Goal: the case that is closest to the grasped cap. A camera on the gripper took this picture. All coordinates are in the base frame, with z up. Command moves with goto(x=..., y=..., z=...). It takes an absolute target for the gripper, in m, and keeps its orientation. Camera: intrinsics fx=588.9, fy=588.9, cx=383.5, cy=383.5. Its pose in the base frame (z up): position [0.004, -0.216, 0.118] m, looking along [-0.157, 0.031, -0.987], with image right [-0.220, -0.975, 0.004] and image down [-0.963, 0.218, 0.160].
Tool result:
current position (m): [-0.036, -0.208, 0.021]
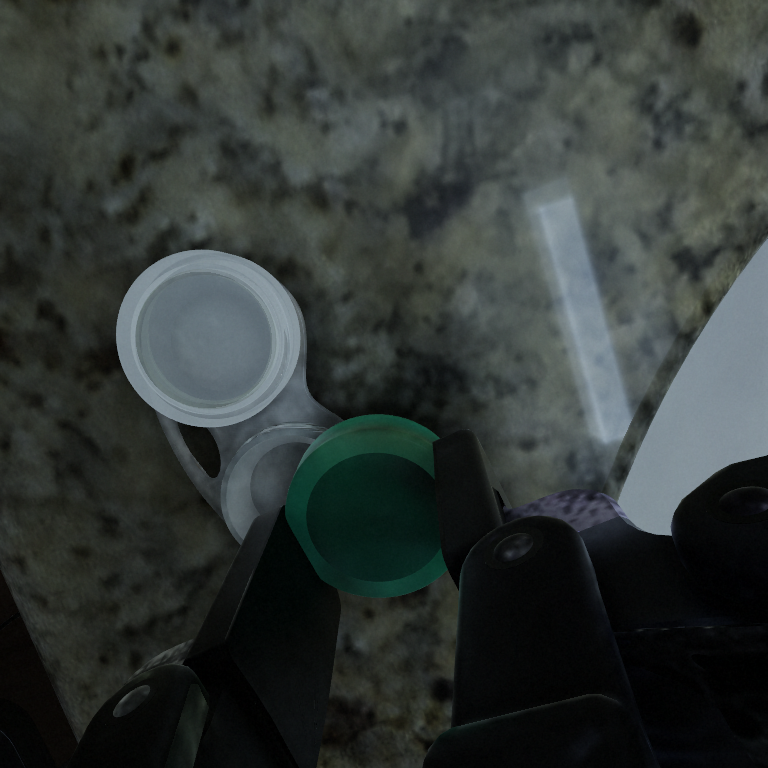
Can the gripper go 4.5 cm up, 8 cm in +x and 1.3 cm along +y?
goto(x=0.044, y=-0.195, z=0.066)
